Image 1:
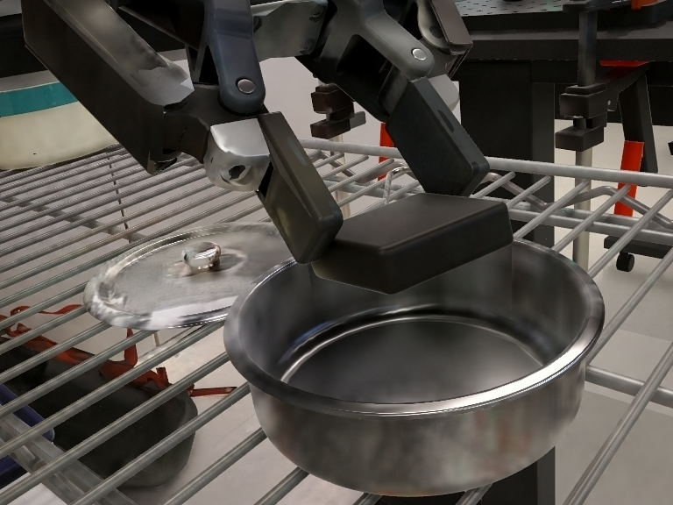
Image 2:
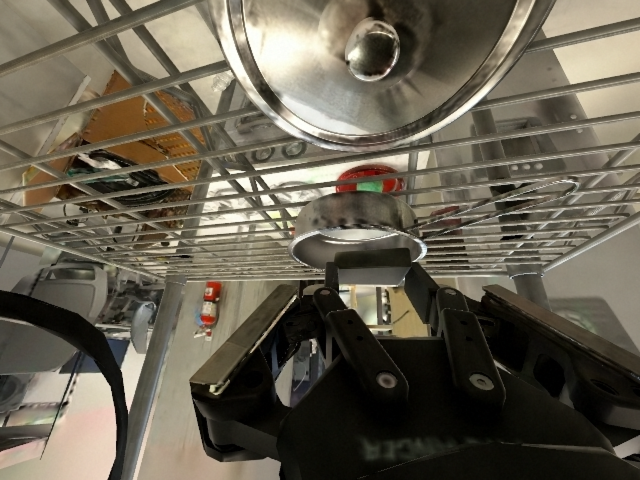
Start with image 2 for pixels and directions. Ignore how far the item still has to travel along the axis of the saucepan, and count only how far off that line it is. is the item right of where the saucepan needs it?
yes

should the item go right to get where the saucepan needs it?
no

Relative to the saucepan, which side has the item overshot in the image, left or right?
Right

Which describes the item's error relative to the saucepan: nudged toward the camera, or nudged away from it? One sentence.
It's nudged toward the camera.

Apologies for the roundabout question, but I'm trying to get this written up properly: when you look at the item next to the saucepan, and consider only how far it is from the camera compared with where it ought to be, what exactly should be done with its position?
Move it farther from the camera

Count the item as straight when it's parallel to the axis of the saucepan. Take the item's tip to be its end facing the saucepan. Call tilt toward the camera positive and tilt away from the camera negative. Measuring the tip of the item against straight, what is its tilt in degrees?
-6°

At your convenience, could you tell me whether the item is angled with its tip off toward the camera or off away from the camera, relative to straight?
Away

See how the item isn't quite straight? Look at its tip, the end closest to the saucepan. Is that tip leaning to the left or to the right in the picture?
Left

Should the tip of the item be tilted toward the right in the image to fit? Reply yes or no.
yes
